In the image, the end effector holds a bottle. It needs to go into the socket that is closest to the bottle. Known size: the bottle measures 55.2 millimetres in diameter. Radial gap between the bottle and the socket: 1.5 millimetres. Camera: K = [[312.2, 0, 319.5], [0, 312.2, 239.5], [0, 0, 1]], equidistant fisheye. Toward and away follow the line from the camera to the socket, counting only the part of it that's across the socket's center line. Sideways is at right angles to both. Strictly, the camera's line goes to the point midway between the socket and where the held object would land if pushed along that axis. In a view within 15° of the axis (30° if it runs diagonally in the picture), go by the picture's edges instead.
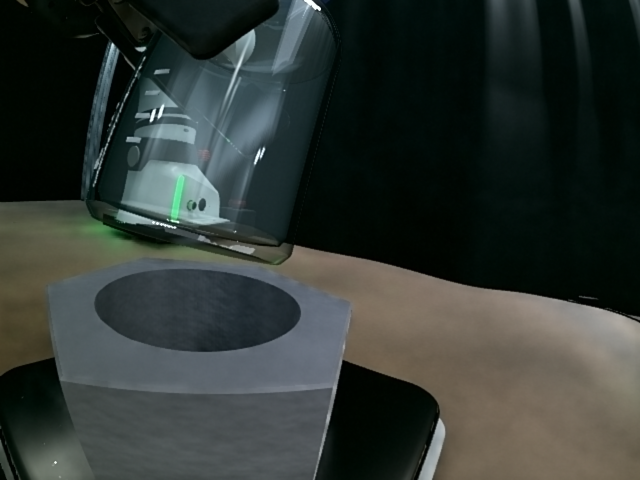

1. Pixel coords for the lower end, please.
(185, 241)

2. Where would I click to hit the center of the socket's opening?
(197, 298)

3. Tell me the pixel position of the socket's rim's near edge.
(201, 352)

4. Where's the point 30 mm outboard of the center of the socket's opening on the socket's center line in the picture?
(205, 189)

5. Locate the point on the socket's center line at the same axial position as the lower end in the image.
(200, 240)

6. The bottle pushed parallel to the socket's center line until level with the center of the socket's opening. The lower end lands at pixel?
(183, 301)

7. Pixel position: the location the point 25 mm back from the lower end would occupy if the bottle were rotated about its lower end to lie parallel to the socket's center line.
(195, 143)

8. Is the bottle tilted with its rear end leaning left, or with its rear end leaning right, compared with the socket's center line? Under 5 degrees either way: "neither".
right

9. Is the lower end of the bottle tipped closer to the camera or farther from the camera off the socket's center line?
closer

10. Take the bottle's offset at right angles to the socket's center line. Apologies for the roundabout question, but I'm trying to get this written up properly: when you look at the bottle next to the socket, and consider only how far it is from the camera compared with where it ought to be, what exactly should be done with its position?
Move it farther from the camera

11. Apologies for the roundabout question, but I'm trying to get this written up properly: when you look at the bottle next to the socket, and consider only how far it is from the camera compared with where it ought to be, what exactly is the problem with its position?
It's too close to the camera
